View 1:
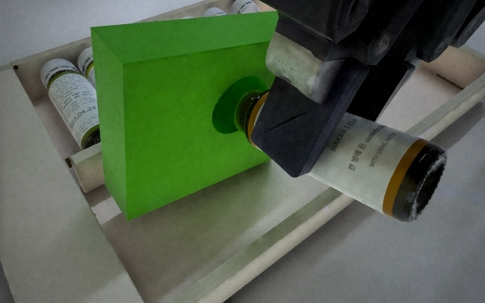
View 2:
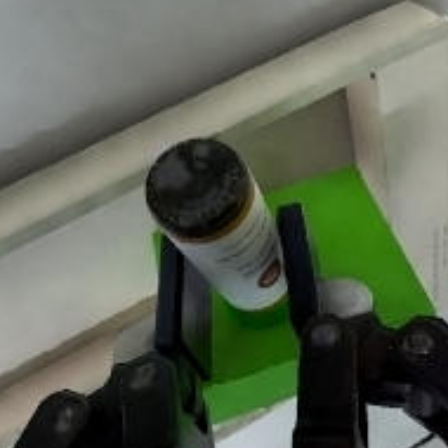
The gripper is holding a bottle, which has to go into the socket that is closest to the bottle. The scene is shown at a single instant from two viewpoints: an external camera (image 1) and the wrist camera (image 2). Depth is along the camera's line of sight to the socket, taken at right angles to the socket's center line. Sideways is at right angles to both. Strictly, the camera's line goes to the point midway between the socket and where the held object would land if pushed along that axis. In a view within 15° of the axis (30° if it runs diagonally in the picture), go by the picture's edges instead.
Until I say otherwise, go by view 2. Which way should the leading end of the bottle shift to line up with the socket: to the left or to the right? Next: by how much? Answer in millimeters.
left, 1.0 mm
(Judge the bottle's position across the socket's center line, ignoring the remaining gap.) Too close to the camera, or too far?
Too close.
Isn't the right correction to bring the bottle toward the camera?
No
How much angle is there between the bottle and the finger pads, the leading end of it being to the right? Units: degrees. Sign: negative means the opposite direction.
-1
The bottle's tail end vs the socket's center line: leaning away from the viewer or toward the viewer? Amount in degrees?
toward, 16°
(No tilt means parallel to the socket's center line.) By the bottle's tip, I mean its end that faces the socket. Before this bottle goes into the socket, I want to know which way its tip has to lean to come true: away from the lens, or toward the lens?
Toward the lens
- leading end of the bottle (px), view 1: (250, 111)
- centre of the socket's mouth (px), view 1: (240, 106)
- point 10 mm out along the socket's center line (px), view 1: (255, 119)
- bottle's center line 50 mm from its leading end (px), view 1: (363, 159)
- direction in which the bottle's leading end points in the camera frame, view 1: [-0.69, -0.38, 0.62]
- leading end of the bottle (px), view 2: (263, 286)
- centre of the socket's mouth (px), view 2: (263, 293)
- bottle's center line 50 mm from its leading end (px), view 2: (219, 220)
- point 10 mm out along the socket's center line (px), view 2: (256, 276)
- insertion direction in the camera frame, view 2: [0.19, 0.62, 0.76]
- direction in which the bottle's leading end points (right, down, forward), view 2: [0.17, 0.38, 0.91]
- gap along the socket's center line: 7.4 mm
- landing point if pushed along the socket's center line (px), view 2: (268, 298)
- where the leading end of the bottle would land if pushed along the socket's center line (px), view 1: (239, 101)
